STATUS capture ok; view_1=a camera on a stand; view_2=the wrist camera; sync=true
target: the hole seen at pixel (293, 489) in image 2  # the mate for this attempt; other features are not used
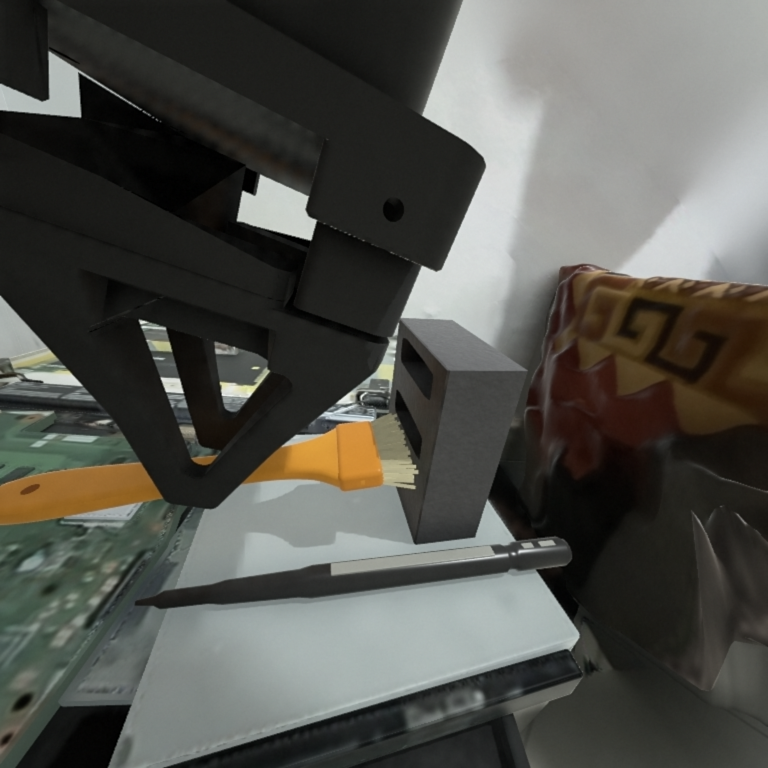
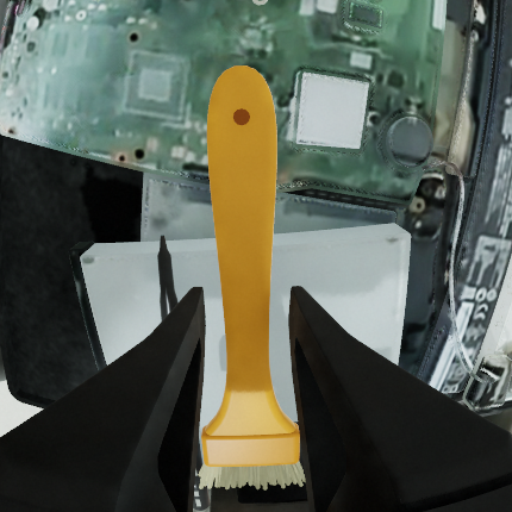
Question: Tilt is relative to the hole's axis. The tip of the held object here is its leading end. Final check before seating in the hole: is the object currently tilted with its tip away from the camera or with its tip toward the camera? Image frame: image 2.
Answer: It is tilted with its tip 7.2° toward the camera.
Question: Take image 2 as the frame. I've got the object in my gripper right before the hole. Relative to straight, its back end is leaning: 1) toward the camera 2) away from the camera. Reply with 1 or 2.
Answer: 2
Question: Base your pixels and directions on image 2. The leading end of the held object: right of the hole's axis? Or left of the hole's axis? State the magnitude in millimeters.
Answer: Left, 14.3 mm
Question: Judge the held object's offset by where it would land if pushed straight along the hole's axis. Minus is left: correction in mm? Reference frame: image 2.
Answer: 14.3 mm
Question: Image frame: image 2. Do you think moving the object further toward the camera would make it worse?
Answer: No
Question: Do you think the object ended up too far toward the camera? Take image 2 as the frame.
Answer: No
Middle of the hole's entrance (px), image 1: (406, 420)
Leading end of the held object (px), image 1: (406, 445)
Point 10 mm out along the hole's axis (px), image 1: (383, 421)
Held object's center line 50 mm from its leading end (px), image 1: (269, 463)
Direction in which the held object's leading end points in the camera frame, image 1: [0.99, -0.10, 0.13]
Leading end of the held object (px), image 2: (252, 483)
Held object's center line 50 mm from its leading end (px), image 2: (248, 367)
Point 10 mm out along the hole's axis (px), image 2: (294, 473)
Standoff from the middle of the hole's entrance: 3.5 mm
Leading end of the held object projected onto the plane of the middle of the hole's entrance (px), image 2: (253, 488)
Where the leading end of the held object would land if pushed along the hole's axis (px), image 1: (415, 445)
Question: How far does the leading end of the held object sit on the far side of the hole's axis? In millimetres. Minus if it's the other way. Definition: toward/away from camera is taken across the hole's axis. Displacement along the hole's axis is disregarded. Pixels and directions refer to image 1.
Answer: -10.5
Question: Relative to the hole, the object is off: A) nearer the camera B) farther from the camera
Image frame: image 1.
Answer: A
